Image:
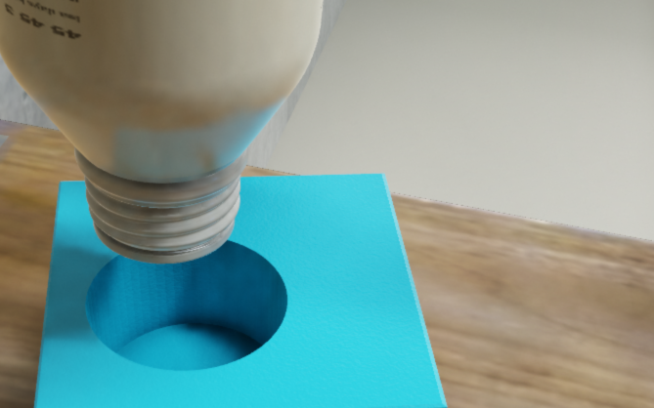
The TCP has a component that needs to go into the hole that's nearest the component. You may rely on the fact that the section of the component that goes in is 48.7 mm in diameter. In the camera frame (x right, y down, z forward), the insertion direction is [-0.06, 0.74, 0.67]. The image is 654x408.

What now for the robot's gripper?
Move the component 4.5 mm to the right and 1.0 mm away from the viewer. Then slide it straight in.
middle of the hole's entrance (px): (187, 298)
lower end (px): (164, 221)
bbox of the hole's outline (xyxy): [85, 235, 287, 370]
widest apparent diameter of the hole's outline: 202 px
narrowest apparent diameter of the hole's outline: 135 px
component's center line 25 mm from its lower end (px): (161, 131)
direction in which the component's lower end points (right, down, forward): [-0.08, 0.76, 0.65]
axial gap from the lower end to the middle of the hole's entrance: 26.0 mm
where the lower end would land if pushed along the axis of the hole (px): (169, 302)
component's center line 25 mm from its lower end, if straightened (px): (159, 133)
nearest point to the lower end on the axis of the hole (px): (183, 218)
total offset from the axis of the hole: 4.7 mm
